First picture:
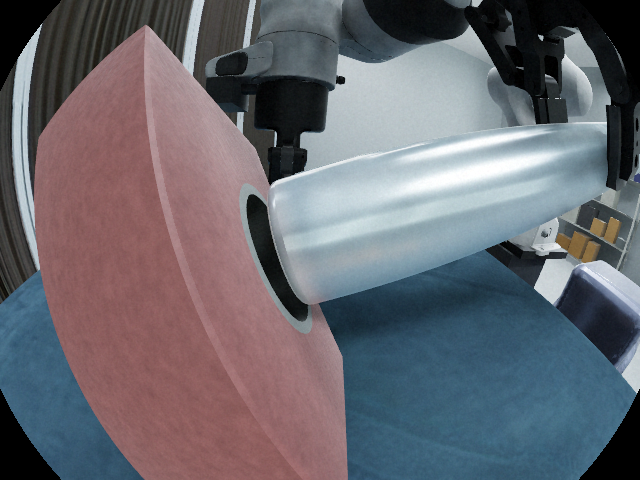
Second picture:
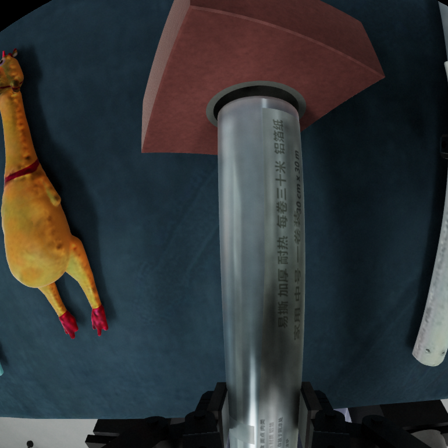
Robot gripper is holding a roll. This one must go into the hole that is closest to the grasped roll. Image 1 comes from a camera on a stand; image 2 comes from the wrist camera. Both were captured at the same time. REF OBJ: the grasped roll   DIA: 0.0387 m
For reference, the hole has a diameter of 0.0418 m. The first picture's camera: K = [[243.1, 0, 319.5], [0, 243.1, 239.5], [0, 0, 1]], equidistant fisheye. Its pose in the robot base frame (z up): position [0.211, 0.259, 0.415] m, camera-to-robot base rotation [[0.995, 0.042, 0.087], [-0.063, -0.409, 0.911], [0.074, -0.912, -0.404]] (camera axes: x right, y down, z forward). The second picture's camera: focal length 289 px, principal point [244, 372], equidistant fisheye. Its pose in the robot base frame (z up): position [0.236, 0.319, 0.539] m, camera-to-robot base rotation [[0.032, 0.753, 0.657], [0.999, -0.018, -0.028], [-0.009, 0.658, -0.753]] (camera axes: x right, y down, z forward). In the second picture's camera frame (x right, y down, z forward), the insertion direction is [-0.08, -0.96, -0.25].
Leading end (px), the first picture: [288, 244]
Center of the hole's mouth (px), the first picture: [280, 256]
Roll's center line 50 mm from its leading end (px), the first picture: [440, 200]
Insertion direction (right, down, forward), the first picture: [-0.92, 0.39, 0.05]
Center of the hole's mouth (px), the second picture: [256, 110]
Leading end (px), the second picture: [257, 113]
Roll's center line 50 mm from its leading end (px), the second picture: [261, 204]
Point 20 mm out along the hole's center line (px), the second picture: [260, 141]
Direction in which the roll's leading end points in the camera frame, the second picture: [-0.02, -0.94, -0.35]
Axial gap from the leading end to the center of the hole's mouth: 0.004 m
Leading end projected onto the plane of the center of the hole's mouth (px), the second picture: [257, 107]
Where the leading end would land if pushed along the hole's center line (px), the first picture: [276, 249]

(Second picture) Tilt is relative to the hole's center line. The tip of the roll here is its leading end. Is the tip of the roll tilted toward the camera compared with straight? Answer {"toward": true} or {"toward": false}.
{"toward": true}

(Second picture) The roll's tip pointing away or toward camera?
toward

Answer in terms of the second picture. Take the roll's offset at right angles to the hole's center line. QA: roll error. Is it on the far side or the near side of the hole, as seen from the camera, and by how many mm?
Near side, 3 mm

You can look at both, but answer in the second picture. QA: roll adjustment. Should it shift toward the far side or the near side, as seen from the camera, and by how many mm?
Far side, 3 mm

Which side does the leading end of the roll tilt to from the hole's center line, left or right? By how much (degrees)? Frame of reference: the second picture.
Right, 4°
